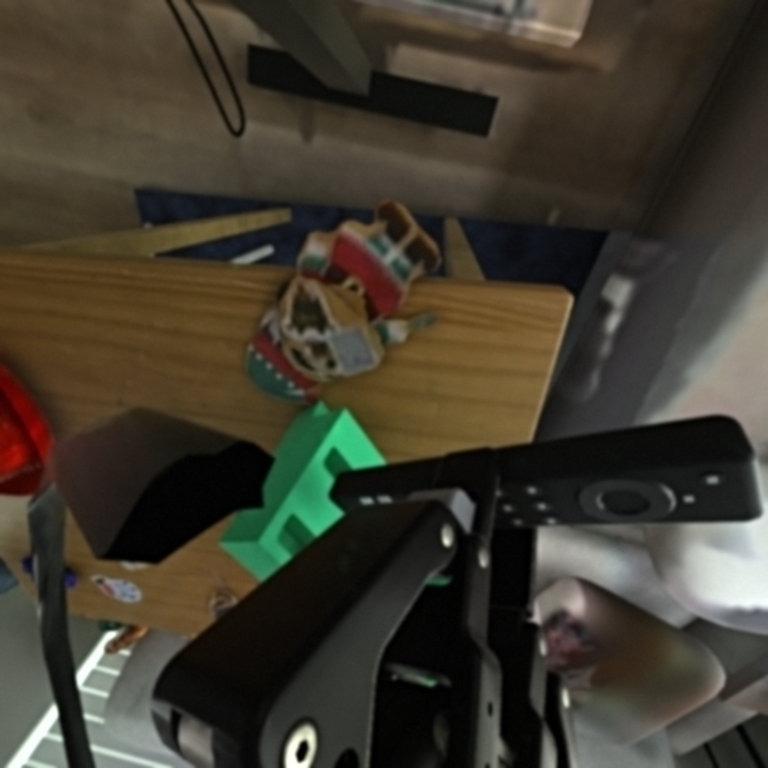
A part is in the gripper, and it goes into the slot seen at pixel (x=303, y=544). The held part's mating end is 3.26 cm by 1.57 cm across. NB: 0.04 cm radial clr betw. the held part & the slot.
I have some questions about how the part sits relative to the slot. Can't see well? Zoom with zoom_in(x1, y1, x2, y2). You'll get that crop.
zoom_in(210, 330, 570, 690)
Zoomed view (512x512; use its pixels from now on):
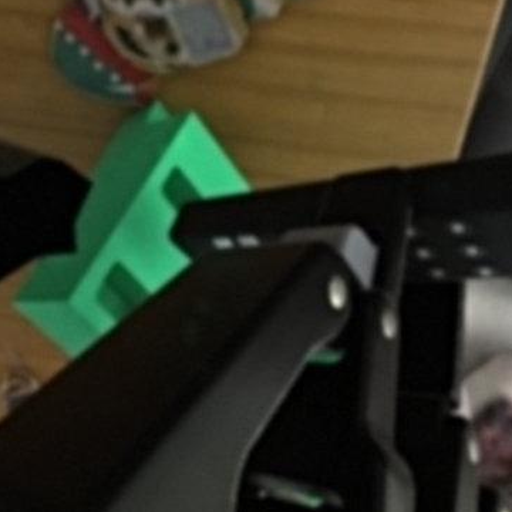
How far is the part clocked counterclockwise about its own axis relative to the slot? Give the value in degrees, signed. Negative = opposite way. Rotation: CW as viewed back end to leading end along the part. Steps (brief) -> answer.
Across its leading end, its midline runs from [188, 262] to [203, 225]
Matched to the slot, that would run from [187, 261] to [204, 227]
So it's rolled about 6° counterclockwise
Answer: 6
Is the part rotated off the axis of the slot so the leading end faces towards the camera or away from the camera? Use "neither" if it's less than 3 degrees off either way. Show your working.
If it were straight, the part would be seen about 47° from end-on
It's seen about 46° from end-on
Its back end leans 47 - 46 = 1° towards the camera, so its leading end points away from the camera
Answer: neither
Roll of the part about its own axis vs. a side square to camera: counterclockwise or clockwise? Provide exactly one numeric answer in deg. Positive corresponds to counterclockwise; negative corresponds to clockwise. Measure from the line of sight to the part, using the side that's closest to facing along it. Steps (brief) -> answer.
Across its leading end, its midline runs from [188, 262] to [203, 225]
Square to the camera, that would run from [197, 265] to [195, 222]
So it's rolled about 36° clockwise
Answer: -36
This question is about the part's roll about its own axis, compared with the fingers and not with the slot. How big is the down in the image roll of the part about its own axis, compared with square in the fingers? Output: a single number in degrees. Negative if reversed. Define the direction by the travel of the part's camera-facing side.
6
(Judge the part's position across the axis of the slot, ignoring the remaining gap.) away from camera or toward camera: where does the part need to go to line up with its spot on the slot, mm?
toward camera, 5.9 mm
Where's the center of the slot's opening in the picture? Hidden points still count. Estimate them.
[132, 305]
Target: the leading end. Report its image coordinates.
[196, 243]
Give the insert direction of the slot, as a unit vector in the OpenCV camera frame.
[-0.79, 0.25, 0.56]
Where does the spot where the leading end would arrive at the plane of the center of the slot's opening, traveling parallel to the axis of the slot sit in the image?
[145, 248]
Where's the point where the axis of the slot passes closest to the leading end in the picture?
[185, 305]
